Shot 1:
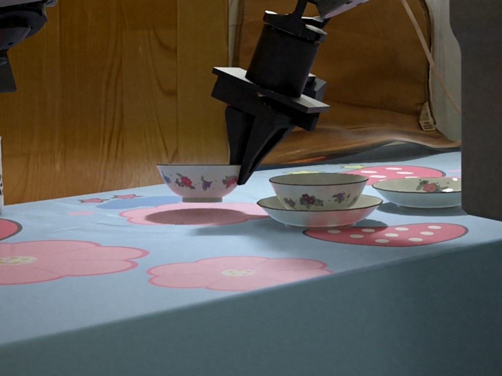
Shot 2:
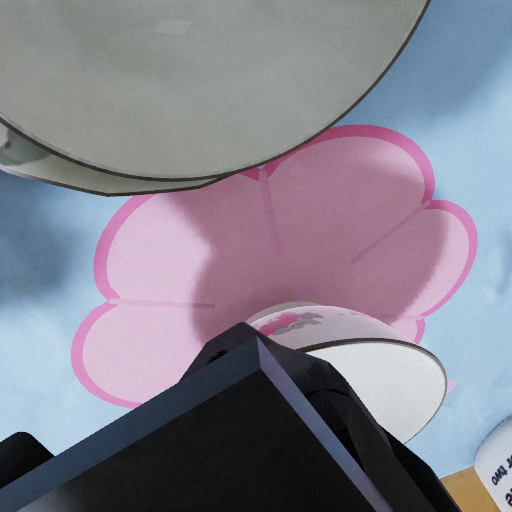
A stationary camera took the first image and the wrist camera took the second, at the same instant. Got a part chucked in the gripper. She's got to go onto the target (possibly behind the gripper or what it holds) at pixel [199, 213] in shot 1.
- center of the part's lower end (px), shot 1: x=202, y=202
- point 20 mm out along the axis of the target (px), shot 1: x=198, y=193
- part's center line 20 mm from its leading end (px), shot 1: x=202, y=181
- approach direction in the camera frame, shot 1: [0.02, 0.99, 0.13]
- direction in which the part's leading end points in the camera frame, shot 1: [0.00, 1.00, 0.03]
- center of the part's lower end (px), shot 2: x=284, y=338
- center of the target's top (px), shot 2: x=288, y=310
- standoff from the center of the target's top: 10.3 mm
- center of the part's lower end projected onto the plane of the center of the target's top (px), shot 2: x=274, y=318
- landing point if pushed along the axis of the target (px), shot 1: x=202, y=212
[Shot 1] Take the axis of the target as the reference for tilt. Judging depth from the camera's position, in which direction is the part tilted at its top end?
Away from the camera's position
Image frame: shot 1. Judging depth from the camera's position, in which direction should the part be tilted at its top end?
Toward the camera's position
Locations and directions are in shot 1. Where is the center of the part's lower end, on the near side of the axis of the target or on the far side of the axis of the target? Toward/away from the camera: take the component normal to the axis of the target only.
far side
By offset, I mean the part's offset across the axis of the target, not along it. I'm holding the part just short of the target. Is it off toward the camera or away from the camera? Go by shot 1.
It's off away from the camera.
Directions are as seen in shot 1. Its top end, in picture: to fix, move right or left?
left
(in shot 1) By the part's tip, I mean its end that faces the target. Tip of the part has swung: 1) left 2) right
1
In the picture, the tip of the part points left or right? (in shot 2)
right
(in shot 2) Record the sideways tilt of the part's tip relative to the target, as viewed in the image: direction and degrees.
Right, 6°
